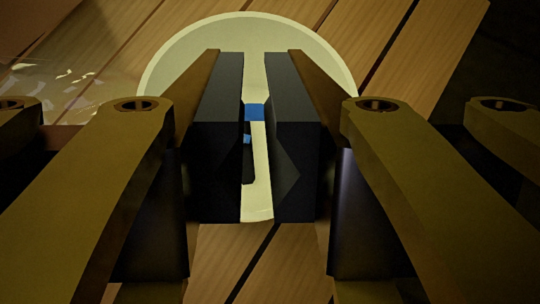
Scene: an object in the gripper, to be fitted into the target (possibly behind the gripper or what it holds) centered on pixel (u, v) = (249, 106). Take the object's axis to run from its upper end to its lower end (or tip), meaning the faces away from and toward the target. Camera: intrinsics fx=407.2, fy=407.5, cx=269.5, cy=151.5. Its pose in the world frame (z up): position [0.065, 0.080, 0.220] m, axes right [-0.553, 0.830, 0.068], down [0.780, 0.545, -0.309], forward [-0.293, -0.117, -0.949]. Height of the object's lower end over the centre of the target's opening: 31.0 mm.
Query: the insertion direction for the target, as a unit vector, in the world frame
[0.00, 0.00, -1.00]
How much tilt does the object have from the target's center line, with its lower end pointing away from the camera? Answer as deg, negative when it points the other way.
+7
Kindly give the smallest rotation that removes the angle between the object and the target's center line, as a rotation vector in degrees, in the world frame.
[3, -6, 0]
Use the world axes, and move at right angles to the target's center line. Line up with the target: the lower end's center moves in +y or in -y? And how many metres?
-y, 0.0100 m
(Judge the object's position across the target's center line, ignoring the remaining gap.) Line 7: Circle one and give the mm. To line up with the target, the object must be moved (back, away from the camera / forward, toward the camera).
Back, away from the camera, 16.5 mm
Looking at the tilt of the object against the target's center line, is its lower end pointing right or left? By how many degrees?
Right, 1°
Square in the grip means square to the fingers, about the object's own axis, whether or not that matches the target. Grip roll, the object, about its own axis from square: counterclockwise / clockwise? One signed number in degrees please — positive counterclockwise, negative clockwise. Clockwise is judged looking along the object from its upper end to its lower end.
0
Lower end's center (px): x=254, y=113
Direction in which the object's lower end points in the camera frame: [-0.05, 0.20, 0.98]
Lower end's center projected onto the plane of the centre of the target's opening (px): x=251, y=143
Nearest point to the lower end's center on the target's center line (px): x=251, y=70
